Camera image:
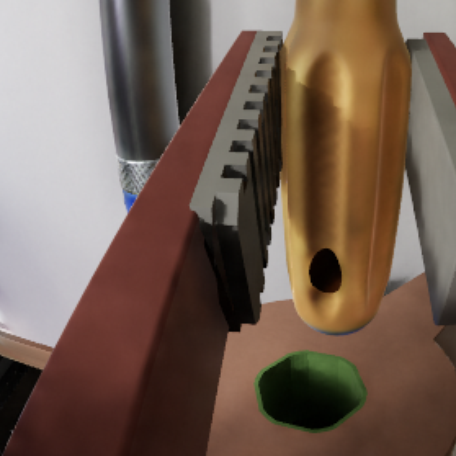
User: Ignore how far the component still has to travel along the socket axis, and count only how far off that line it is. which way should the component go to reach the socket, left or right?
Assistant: left
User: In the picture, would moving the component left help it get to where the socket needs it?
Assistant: Yes
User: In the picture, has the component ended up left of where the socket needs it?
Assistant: No
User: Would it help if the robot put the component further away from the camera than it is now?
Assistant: No
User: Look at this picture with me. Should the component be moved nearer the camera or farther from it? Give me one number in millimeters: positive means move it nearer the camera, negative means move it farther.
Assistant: +7.2 mm
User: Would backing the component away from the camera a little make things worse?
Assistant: Yes
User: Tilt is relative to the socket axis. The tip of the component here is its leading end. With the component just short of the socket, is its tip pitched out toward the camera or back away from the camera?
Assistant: Back away from the camera
